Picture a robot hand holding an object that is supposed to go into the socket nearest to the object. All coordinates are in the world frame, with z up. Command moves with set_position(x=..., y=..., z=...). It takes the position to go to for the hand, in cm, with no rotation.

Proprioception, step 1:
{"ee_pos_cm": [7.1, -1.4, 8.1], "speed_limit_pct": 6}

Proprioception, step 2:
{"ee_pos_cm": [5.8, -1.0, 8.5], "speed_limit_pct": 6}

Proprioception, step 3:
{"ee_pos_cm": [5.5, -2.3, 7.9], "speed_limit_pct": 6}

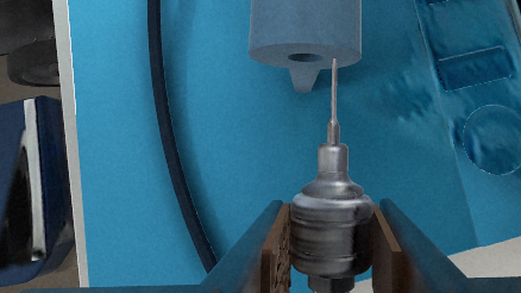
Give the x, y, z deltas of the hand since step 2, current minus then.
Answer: [-0.3, -1.3, -0.6]

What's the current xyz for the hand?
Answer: [5.5, -2.3, 7.9]

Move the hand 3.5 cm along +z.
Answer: set_position(x=5.5, y=-2.3, z=11.4)

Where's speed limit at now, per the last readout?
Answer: 6%
